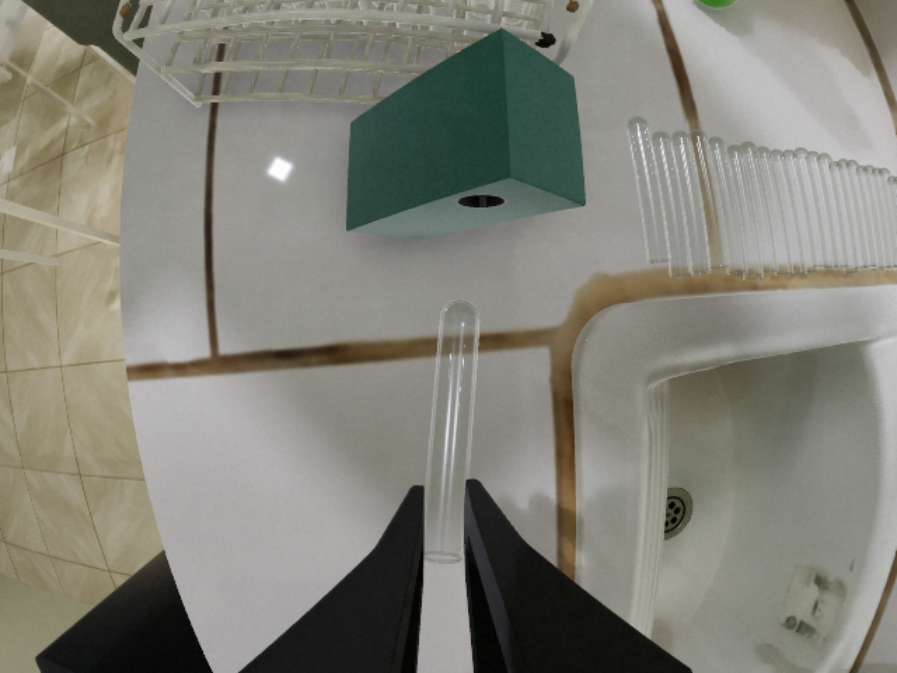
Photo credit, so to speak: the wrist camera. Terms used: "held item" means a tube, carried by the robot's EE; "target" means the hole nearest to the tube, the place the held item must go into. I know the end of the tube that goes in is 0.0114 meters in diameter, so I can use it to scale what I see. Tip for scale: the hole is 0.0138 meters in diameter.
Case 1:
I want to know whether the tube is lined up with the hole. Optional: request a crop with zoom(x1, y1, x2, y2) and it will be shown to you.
zoom(350, 100, 690, 440)
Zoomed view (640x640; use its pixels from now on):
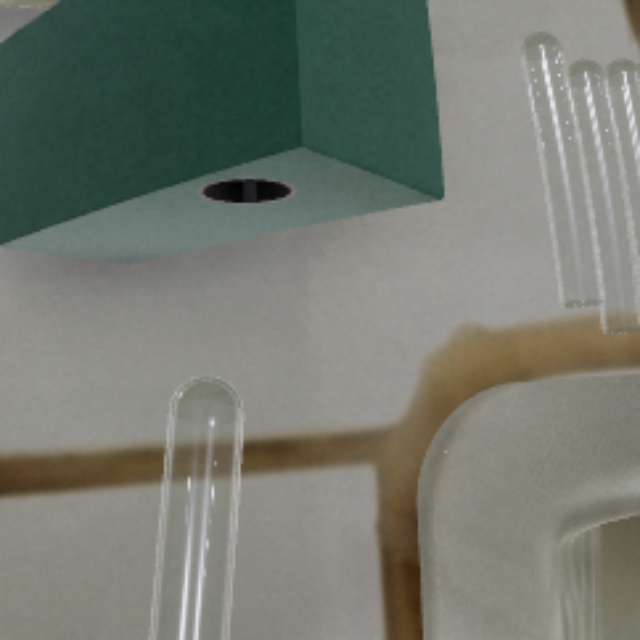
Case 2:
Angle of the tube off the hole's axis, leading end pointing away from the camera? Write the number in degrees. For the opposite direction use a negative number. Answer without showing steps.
18
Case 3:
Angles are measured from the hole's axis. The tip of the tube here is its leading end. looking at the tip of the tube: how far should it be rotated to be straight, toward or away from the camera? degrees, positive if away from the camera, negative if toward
-18°
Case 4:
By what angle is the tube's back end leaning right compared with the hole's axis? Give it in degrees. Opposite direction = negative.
-4
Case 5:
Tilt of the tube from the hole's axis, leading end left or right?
Right
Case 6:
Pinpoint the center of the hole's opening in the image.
(246, 191)
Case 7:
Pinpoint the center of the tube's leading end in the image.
(208, 378)
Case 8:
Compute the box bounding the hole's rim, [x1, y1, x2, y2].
[202, 179, 291, 202]
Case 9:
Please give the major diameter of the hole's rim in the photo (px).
88
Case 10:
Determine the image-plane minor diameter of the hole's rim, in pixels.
24
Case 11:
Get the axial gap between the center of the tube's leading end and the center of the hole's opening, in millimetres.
29.1
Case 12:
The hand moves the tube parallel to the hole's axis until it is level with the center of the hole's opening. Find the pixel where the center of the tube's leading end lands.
(206, 194)
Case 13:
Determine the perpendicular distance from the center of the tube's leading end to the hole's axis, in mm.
6.4
